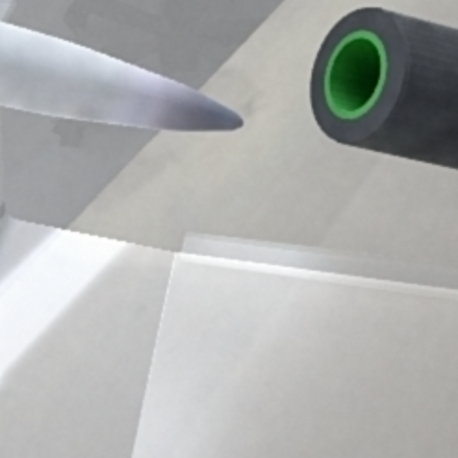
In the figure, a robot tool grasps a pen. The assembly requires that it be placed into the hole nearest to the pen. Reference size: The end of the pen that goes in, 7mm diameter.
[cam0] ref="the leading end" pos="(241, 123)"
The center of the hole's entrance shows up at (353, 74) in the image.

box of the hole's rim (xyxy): [329, 38, 380, 111]
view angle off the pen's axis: 59.8°
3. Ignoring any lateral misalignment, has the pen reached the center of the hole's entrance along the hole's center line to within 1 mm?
no
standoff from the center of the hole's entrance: 16.6 mm
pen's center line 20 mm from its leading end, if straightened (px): (68, 85)
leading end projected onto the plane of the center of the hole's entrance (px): (373, 152)
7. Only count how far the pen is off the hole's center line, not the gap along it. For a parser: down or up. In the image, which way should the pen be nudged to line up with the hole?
up
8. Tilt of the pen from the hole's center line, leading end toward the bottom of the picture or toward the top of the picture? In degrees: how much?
down, 1.2°
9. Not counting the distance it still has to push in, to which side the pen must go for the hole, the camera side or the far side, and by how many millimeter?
To the far side, 6.3 mm.
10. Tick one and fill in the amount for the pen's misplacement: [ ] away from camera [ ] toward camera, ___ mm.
Toward camera, 6.3 mm
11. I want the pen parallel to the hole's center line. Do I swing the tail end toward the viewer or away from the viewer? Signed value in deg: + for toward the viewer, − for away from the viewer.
0.7
